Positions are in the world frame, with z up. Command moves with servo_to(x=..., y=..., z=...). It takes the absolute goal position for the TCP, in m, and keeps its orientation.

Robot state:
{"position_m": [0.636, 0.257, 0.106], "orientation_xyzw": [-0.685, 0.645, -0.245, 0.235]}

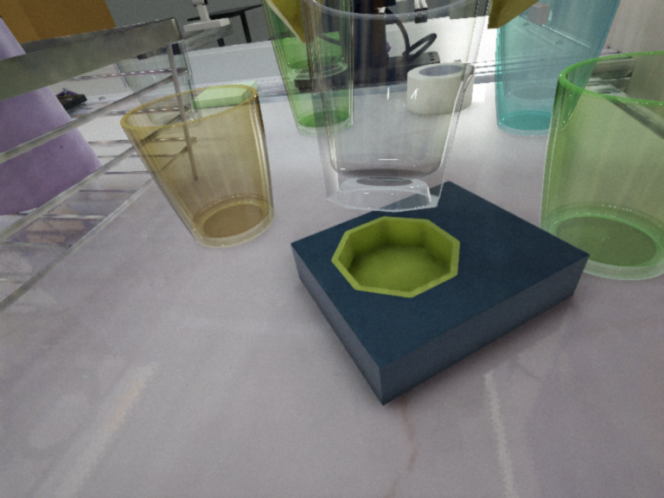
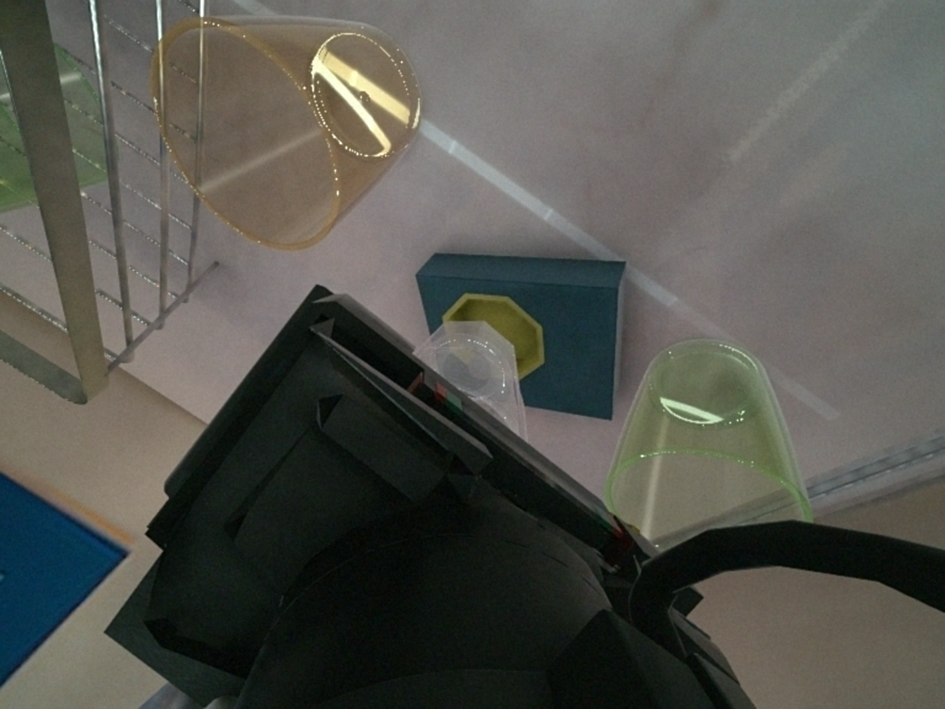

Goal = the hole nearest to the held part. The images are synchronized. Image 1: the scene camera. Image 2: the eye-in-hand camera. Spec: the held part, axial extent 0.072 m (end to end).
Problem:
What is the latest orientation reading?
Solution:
[-0.685, 0.645, -0.245, 0.235]
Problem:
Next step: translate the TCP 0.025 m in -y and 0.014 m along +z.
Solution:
servo_to(x=0.636, y=0.232, z=0.120)
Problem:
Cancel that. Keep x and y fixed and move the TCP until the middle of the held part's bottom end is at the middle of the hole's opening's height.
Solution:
servo_to(x=0.636, y=0.257, z=0.080)
